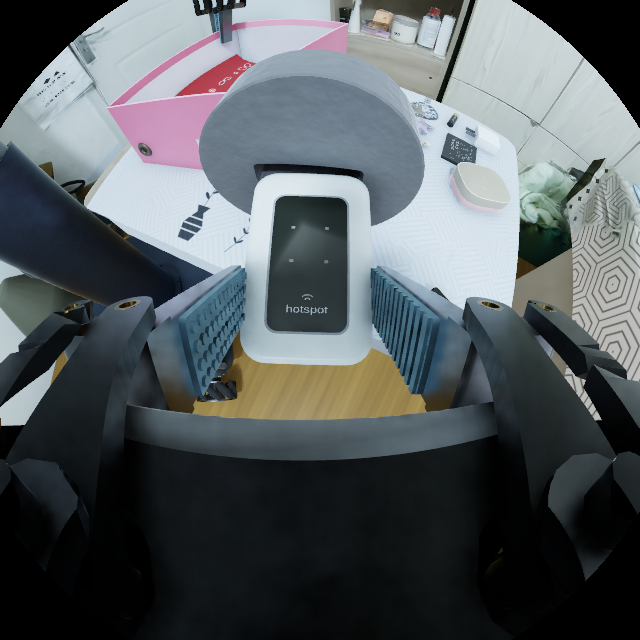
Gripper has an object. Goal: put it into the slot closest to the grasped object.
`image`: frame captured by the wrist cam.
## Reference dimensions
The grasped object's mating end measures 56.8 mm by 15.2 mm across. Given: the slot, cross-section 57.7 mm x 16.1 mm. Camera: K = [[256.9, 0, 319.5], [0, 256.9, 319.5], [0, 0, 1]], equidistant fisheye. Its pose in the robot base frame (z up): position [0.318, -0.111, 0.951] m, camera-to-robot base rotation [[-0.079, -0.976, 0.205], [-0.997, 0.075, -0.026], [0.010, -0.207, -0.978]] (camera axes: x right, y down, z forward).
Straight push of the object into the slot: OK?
Not yet. Tilt the object's back end 6.2 degrees left and 5.5 degrees toward the camera, pivoting on its leading end. Turn it 2.7 degrees counterclockwise, as seen from its back end. Move the object 3 mm left. Then slide it straight in.
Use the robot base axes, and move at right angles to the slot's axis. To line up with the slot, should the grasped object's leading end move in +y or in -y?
+y
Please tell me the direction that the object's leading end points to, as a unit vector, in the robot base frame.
[0.99, -0.10, 0.11]
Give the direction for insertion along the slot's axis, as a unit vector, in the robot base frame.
[0.98, -0.20, 0.00]
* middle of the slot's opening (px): x=307, y=175
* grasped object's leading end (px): x=312, y=179
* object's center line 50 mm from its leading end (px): x=308, y=269
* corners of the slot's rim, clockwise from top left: x=252, y=163, x=364, y=171, x=360, y=191, x=258, y=183
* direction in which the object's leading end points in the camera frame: [0.03, -0.99, 0.10]
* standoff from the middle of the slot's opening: 3 mm
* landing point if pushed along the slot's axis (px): x=313, y=176
